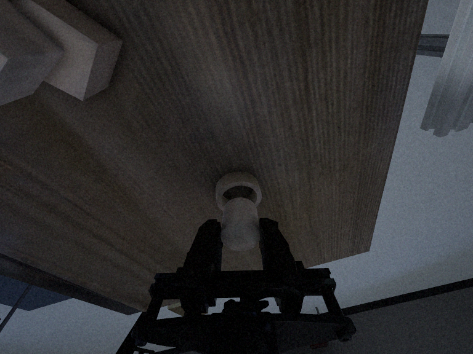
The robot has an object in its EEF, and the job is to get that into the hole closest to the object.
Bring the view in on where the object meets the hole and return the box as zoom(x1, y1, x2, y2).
zoom(190, 160, 290, 260)
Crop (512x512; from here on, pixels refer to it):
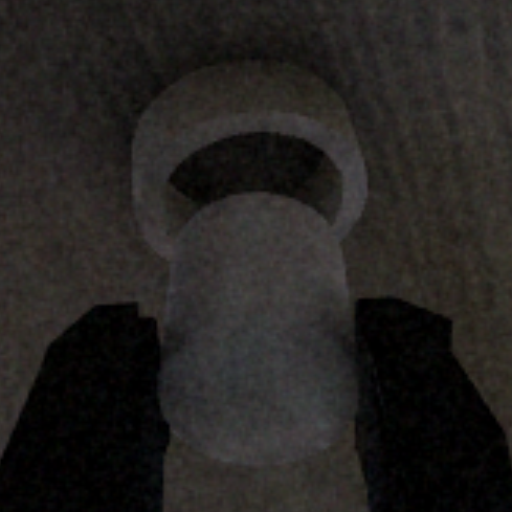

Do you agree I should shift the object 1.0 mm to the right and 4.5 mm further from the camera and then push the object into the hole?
No. That move goes the wrong way. Swing the object's back end 5° to the right and 13° further from the camera, pivoting on its leading end. Move the object 1.0 mm to the right and 4.5 mm nearer to the camera. Then slide it straight in.
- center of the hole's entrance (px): [252, 203]
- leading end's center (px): [257, 263]
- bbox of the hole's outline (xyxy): [160, 133, 342, 264]
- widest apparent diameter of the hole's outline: 184 px
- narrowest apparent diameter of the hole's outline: 129 px
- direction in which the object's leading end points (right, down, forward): [0.01, -0.45, 0.89]
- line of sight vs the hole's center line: 46°
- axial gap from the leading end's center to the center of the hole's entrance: 9.7 mm
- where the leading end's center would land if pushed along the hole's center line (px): [250, 221]
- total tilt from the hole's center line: 14°
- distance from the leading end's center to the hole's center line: 4.6 mm
